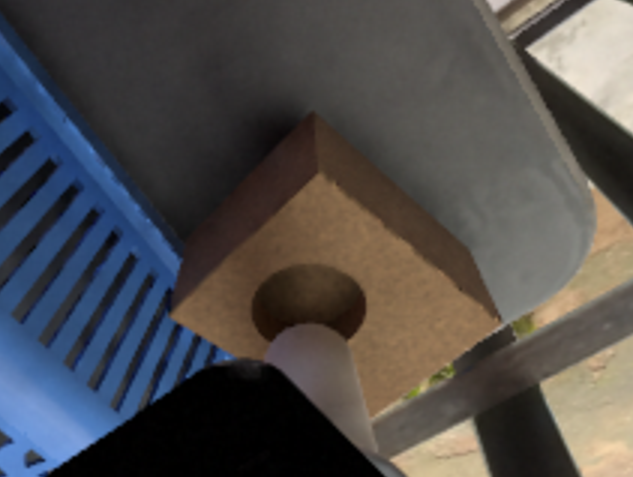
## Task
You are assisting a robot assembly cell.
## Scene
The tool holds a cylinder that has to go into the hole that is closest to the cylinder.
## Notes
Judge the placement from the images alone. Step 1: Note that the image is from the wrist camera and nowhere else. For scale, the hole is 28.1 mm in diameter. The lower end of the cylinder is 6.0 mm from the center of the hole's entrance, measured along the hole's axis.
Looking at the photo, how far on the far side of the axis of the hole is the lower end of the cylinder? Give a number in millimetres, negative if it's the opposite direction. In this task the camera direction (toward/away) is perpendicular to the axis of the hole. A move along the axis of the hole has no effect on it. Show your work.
Leading end at [308, 365], hole at [309, 310]
Gap along the axis ≈ 6.0 mm
Pushed straight in, it lands at [308, 348]
Its miss has a component of 37.6 px away from the camera
Scale that way ≈ 3.01 px/mm
Offset = 37.6 / 3.01 = 12.5 mm
Final answer: +12.5

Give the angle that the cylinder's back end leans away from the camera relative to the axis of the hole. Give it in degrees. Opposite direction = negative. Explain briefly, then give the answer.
Leading end at [308, 365]
10 mm back along its center line: [309, 382]
If it were straight, that would be at [310, 397]
The difference has a component of 12.3 px towards the camera
At about 3.02 px/mm, that's 12.3 / 3.02 = 4.1 mm
Its back end leans asin(4.1 / 10) = 24° that way, so its leading end points away from the camera
Final answer: -24

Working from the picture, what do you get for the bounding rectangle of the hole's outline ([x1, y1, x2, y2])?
[251, 264, 366, 352]

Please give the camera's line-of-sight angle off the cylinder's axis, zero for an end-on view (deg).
22

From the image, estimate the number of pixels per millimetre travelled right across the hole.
4.1

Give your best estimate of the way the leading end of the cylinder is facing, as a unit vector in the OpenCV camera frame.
[-0.06, -0.14, 0.99]

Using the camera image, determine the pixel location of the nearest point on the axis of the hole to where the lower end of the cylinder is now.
[309, 327]
